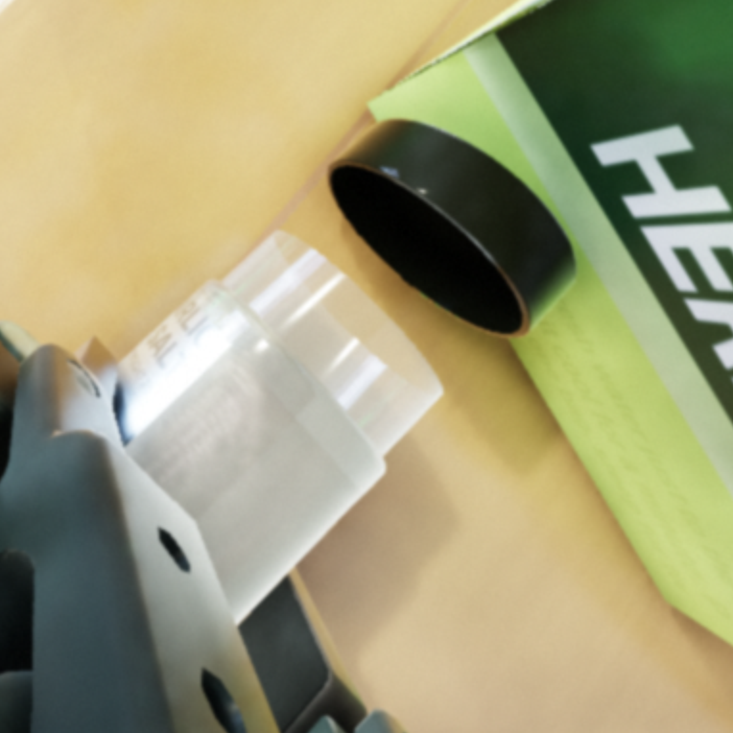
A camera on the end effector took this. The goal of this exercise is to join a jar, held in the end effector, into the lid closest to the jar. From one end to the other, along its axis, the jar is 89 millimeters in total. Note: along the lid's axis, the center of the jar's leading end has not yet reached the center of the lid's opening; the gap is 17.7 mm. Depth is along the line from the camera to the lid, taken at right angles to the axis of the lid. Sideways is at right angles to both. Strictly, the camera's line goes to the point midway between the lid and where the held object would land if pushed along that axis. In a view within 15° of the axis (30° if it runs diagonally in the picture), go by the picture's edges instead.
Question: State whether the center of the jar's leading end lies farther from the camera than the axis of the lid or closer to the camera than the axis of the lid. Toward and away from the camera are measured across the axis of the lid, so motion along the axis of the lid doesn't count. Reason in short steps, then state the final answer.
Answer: Leading end at (349, 310), lid at (414, 248)
Gap along the axis ≈ 17.7 mm
Pushed straight in, it lands at (415, 244)
Its miss has a component of 3.6 px closer to the camera
Scale that way ≈ 1.72 px/mm
Offset = 3.6 / 1.72 = 2.1 mm
Answer: Closer

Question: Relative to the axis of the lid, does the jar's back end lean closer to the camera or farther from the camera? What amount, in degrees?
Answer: 0°

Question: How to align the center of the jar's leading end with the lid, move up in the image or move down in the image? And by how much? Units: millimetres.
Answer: 0.3 mm down

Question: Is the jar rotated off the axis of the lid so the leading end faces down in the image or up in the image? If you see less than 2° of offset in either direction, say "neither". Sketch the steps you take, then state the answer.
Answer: Leading end at (349, 310)
30 mm back along its center line: (230, 426)
If it were straight, that would be at (231, 427)
The difference has a component of 0.9 px up in the image
At about 6.05 px/mm, that's 0.9 / 6.05 = 0.1 mm
Its back end leans asin(0.1 / 30) = 0° that way
Answer: neither
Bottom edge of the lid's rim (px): (512, 334)
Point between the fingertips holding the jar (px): (152, 479)
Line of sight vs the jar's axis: 80°
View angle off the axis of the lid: 72°
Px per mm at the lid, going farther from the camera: 1.7
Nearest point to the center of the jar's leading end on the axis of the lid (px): (349, 312)
